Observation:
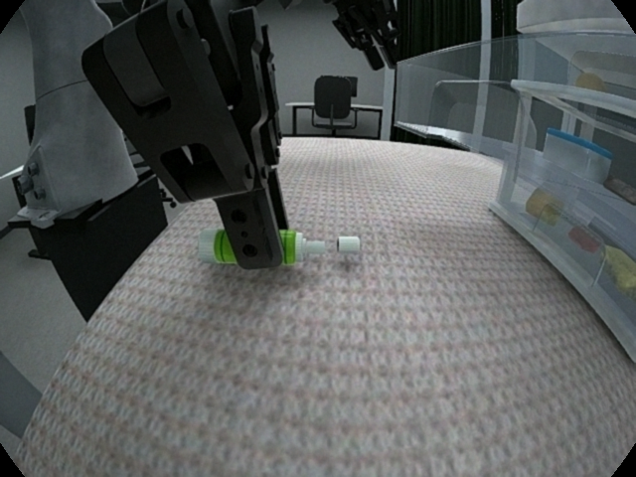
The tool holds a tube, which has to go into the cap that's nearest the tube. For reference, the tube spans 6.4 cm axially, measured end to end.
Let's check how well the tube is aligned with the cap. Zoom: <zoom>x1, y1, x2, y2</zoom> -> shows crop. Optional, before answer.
<zoom>260, 190, 360, 290</zoom>
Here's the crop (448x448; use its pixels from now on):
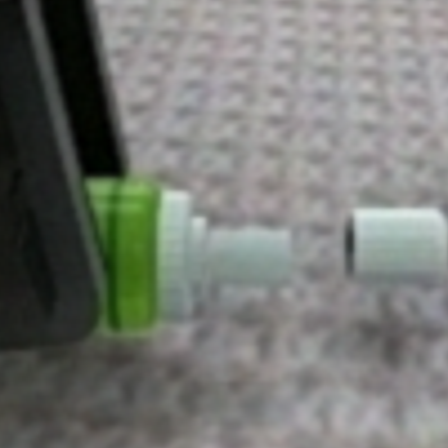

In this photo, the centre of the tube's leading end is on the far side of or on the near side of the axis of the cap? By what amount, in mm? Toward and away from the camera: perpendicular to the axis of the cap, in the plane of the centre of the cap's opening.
Hard to tell from this view: probably between 18.0 mm to the near side and 6.0 mm to the far side. I'd look again from closer, or from another side.

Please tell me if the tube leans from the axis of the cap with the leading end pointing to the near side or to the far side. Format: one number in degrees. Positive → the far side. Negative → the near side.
-0.7

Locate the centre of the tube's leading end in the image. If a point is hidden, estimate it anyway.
(289, 259)

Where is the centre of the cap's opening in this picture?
(350, 246)

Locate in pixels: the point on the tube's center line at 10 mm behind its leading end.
(200, 258)

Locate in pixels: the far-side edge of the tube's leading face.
(288, 258)

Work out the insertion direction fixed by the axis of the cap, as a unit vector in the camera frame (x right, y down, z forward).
[1.00, 0.01, 0.02]

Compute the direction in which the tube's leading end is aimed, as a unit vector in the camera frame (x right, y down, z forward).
[1.00, 0.01, 0.01]

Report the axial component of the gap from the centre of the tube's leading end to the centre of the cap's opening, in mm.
7.8

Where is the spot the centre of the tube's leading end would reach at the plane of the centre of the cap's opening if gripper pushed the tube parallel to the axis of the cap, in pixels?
(359, 259)
